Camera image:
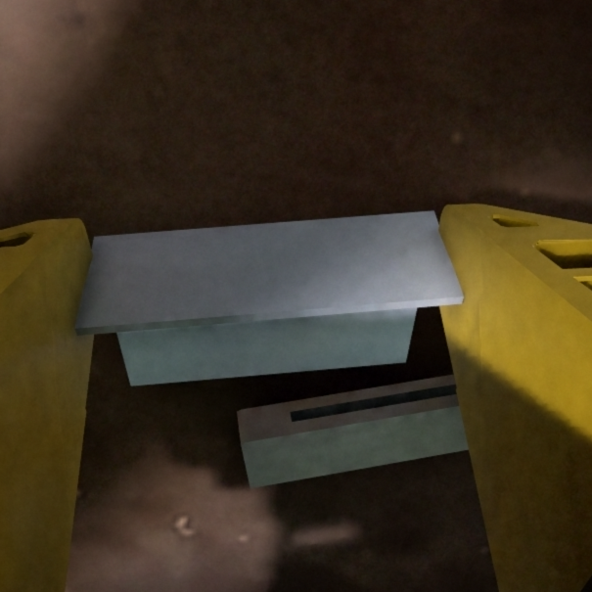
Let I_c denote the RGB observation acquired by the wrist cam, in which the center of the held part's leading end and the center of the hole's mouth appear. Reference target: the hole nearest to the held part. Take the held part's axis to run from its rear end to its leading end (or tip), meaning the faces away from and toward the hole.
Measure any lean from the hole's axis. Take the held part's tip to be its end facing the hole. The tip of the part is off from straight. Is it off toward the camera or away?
toward

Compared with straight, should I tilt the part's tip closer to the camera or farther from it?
Farther from the camera.

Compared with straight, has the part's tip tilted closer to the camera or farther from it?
Closer to the camera.

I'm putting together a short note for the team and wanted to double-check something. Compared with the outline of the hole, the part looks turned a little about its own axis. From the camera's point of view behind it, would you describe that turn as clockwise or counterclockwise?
Clockwise

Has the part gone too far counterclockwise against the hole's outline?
No

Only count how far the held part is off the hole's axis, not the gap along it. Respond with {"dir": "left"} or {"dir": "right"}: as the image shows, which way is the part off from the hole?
{"dir": "left"}
